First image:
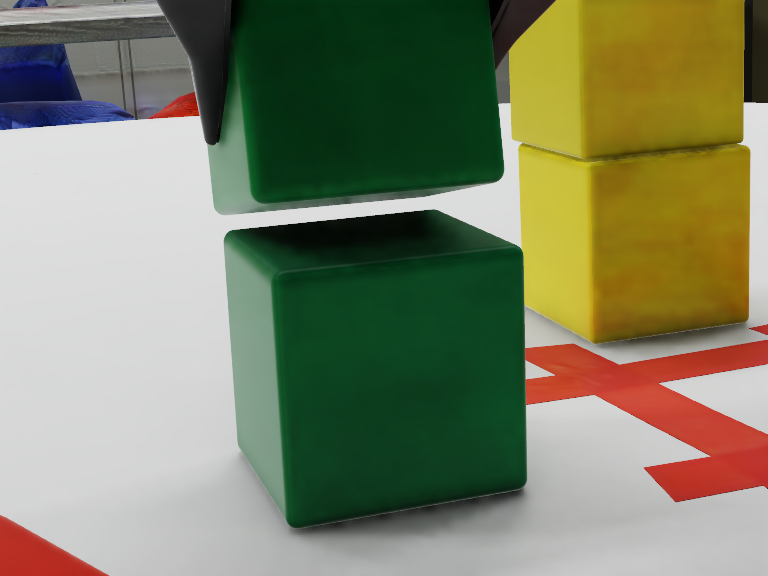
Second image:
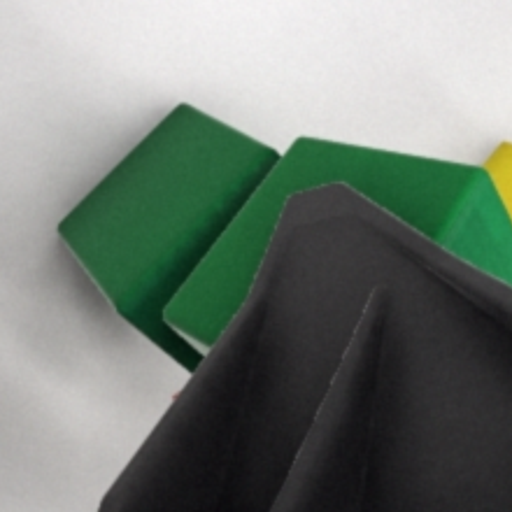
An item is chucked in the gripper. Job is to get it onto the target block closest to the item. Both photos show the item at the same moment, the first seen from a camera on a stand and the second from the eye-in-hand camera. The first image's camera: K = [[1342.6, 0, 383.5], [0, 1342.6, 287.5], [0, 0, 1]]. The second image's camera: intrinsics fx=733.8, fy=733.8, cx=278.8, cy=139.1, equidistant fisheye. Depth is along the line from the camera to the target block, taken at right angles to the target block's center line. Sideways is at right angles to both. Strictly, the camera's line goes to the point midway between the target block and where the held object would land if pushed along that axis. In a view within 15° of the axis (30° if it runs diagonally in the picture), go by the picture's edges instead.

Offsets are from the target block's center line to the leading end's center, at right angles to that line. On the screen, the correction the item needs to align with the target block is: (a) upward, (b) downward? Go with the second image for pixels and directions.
(b) downward
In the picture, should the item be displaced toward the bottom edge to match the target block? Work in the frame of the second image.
Yes
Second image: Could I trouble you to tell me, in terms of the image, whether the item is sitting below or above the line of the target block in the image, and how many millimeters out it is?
Above, 5.5 mm
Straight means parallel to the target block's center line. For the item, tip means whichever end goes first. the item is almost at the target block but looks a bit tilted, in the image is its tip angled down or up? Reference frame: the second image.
its tip is angled down.
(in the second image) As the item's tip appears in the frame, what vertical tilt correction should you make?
Tip tilted up
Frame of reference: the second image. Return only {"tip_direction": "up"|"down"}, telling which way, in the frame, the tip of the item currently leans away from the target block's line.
{"tip_direction": "down"}
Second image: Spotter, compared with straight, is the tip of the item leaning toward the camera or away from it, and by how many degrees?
Toward the camera, 2°
